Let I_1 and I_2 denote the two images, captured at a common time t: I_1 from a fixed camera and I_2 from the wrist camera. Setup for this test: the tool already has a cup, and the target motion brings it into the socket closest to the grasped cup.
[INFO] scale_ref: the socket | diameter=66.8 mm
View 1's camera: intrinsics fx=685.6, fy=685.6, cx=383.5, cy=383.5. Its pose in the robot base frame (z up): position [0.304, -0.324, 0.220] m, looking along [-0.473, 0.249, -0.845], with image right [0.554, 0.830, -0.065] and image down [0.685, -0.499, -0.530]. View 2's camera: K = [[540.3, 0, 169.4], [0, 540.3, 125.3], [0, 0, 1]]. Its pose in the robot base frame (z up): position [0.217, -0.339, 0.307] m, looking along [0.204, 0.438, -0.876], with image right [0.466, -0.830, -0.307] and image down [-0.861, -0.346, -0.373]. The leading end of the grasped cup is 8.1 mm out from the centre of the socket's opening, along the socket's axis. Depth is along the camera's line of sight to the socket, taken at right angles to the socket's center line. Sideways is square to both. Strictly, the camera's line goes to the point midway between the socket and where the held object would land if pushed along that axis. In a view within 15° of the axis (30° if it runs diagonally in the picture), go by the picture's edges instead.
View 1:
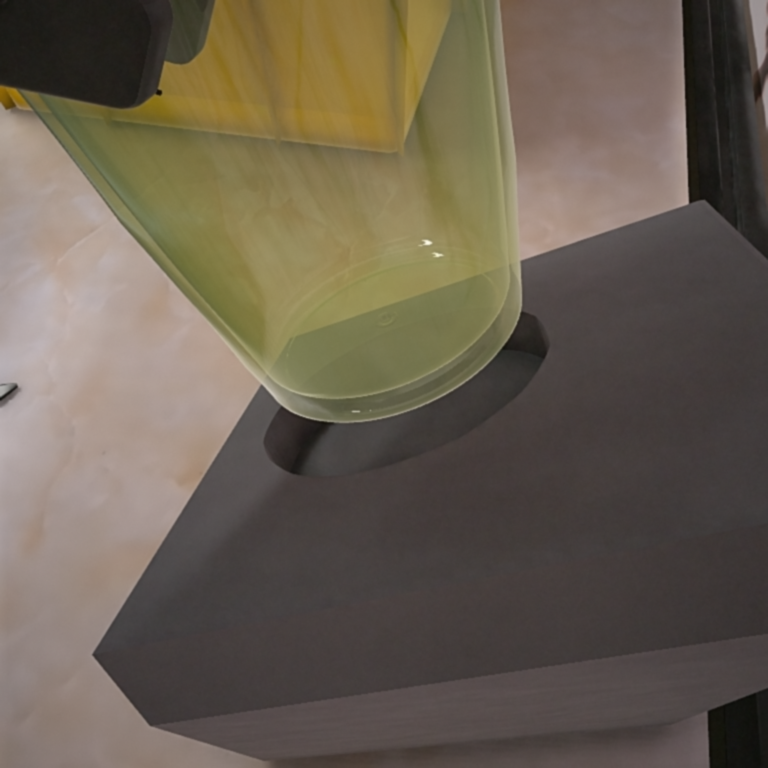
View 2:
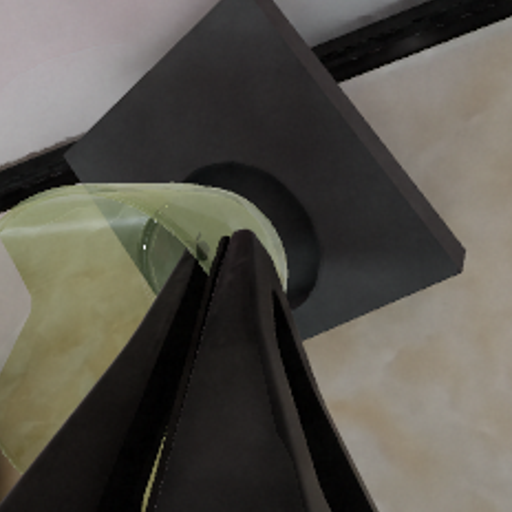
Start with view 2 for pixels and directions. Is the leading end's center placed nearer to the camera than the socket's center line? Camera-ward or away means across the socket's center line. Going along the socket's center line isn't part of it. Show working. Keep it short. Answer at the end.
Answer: View 2: leading end at (211, 263), socket at (237, 242)
View 1: leading end at (390, 330), socket at (401, 380)
Let g be the gap along the axis, d the offset away from view 2's camera, and s the offset downward in view 2
s ≈ -0.7 mm
In view 2 it looks 13.7 mm out along the axis: 0.57 g + 0.82 d = 13.7
In view 1 it looks 11.8 mm out along the axis: 0.91 g + 0.4 d + 0.06 s = 11.8
Solving: g = 8.2 mm, d = 11.0 mm
Answer: No
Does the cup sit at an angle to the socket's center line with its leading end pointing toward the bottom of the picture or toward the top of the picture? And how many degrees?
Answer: Down, 3°
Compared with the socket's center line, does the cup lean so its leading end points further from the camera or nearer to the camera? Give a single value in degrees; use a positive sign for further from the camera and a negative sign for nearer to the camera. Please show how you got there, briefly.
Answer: If it were straight, the cup would be seen about 38° from end-on
It's seen about 25° from end-on
Its tail end leans 38 - 25 = 13° nearer to the camera, so its leading end points further from the camera
Answer: 13
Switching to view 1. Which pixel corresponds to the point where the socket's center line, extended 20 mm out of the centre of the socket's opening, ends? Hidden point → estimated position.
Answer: (366, 302)
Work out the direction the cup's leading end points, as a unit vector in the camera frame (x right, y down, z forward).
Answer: [0.33, 0.73, 0.60]
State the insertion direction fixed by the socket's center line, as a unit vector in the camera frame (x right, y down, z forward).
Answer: [0.38, 0.83, 0.40]
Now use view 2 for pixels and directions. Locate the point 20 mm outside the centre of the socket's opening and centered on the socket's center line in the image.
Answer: (214, 262)
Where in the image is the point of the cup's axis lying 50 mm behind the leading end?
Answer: (156, 303)
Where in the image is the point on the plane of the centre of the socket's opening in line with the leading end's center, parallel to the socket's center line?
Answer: (220, 255)
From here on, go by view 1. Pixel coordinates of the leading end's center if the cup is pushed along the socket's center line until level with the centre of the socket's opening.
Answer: (402, 360)
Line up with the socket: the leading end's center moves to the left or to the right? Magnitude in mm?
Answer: Left, 2.3 mm
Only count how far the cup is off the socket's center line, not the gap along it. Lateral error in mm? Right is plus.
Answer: 2.3 mm
